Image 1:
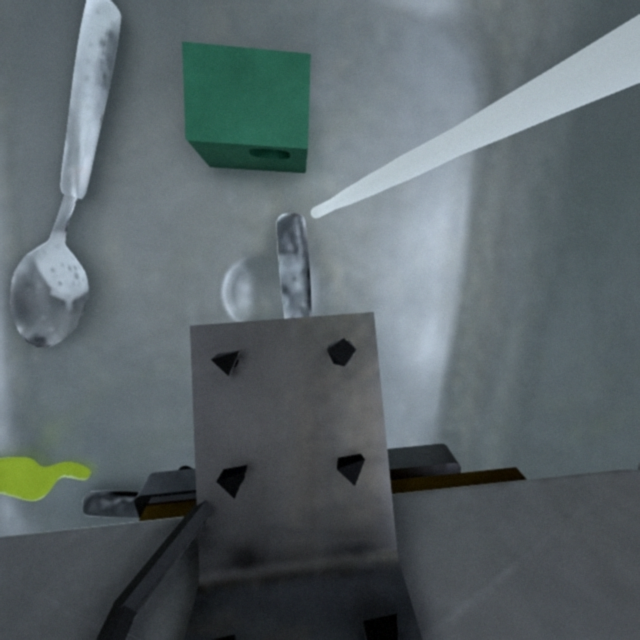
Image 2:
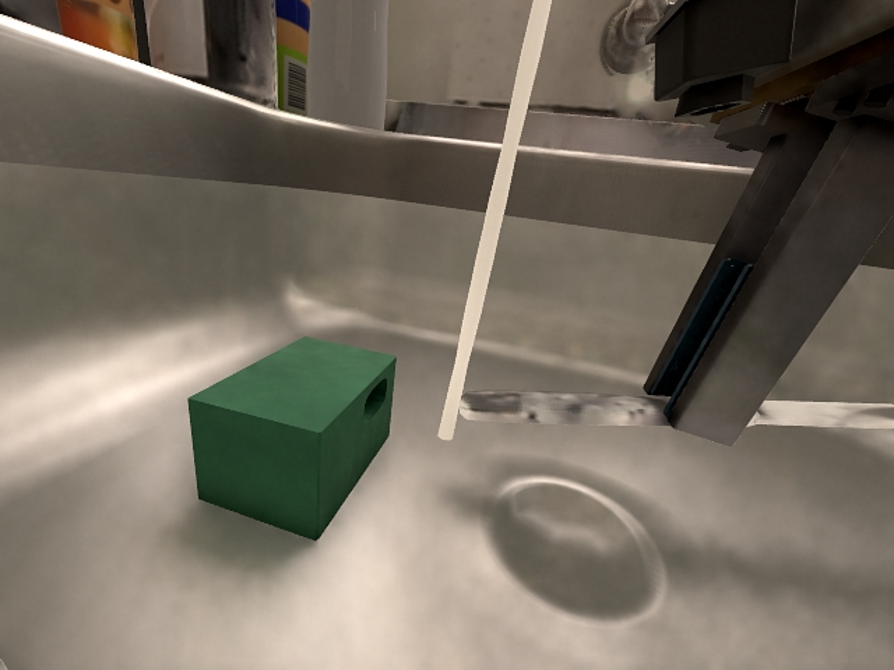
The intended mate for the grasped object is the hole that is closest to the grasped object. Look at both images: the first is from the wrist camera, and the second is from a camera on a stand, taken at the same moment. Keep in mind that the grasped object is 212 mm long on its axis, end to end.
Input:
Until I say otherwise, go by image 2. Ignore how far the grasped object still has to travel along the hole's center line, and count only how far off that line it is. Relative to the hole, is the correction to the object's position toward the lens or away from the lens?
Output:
Toward the lens
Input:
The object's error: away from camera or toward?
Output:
Away from the camera.
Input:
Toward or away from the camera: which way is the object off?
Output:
Away from the camera
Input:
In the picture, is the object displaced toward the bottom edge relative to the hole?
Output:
No
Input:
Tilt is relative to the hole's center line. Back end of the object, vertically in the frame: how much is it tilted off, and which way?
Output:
11°, up
